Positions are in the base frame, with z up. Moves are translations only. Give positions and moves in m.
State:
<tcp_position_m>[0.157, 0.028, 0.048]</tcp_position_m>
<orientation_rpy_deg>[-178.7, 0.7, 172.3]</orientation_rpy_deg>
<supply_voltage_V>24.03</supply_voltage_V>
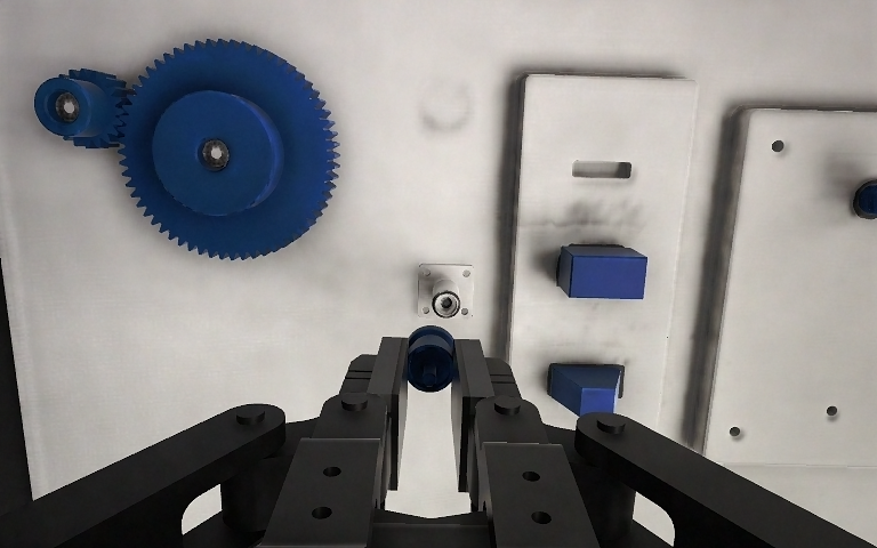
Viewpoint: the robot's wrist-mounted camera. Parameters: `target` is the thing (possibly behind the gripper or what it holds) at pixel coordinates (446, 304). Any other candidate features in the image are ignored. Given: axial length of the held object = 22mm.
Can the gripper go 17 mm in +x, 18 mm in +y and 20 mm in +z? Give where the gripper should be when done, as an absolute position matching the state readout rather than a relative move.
[0.174, 0.046, 0.068]
